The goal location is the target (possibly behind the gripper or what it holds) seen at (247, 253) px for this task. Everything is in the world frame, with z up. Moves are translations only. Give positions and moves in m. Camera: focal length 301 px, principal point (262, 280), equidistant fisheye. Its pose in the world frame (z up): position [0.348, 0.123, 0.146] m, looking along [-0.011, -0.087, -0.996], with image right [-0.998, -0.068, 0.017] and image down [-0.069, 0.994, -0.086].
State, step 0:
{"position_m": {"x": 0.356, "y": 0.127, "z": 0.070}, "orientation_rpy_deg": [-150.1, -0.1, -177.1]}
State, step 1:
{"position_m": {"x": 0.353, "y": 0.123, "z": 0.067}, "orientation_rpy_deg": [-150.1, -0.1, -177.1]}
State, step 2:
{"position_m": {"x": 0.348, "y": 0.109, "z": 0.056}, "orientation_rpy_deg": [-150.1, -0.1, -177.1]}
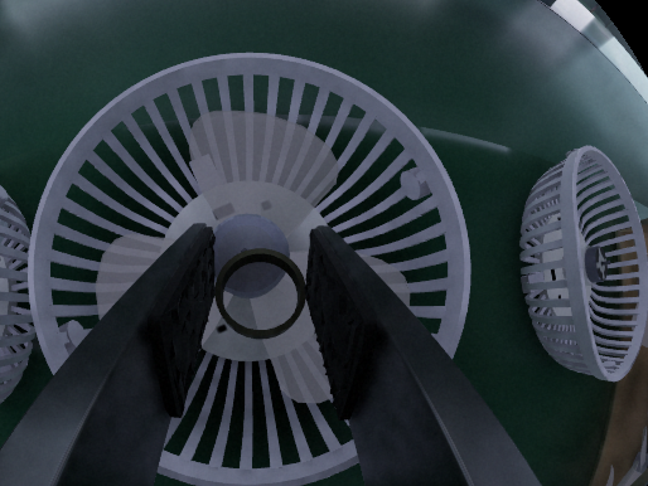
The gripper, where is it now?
{"x": 0.348, "y": 0.109, "z": 0.056}
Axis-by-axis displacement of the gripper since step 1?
{"x": -0.005, "y": -0.014, "z": -0.011}
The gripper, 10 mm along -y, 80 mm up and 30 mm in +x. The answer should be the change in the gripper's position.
{"x": 0.030, "y": -0.010, "z": 0.080}
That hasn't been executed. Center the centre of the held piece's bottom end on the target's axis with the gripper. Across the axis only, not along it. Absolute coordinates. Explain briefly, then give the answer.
Now at {"x": 0.348, "y": 0.109, "z": 0.056}
Move by {"x": 0.006, "y": -0.015, "z": 0.000}
x: 0.348 + 0.006 = 0.354
y: 0.109 - 0.015 = 0.094
z: 0.056 + 0.000 = 0.056
Answer: {"x": 0.354, "y": 0.094, "z": 0.056}
